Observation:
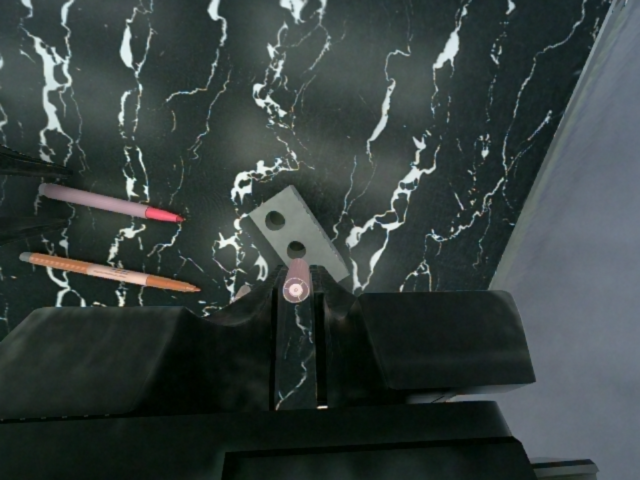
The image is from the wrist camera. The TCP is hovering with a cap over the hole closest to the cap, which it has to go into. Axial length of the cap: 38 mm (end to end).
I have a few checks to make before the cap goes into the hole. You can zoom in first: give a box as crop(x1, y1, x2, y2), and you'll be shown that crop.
crop(250, 220, 350, 320)
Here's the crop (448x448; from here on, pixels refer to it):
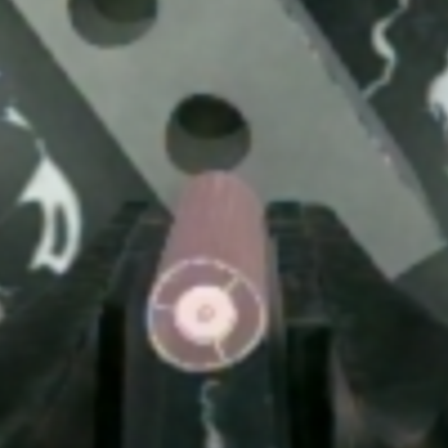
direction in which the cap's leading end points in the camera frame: [-0.05, -0.17, 0.98]
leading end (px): (218, 212)

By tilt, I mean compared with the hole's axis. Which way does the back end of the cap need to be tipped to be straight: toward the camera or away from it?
The back end needs to be tipped away from the camera.

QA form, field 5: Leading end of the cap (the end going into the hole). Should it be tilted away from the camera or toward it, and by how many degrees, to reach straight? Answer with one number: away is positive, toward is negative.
-4°
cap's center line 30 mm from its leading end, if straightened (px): (208, 303)
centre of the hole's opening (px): (206, 136)
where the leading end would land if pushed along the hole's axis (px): (225, 153)

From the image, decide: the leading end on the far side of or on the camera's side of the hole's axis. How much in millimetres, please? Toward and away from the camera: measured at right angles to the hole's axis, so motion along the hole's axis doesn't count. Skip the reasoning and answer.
far side, 2.4 mm

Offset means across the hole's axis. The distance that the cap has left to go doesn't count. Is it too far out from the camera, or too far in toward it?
Too far out from the camera, 2.4 mm.
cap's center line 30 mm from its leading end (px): (208, 287)
